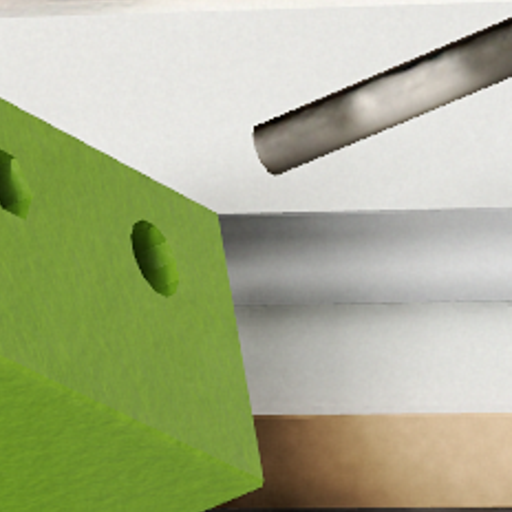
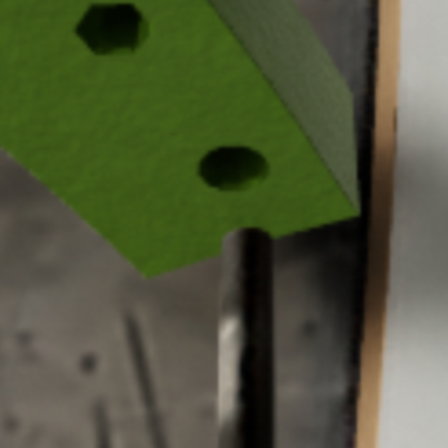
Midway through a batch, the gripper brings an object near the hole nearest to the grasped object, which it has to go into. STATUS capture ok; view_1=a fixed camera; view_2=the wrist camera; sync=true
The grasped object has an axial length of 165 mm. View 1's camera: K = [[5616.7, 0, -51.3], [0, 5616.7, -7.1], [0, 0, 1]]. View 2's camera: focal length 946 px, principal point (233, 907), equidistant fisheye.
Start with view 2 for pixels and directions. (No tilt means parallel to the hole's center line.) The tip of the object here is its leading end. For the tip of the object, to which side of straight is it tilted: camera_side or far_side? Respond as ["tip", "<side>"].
["tip", "camera_side"]
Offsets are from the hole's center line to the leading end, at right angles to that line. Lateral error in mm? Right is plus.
2.3 mm
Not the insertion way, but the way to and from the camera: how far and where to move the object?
6.3 mm farther from the camera
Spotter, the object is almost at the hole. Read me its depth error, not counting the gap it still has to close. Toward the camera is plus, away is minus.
+6.3 mm
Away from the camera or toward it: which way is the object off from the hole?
toward
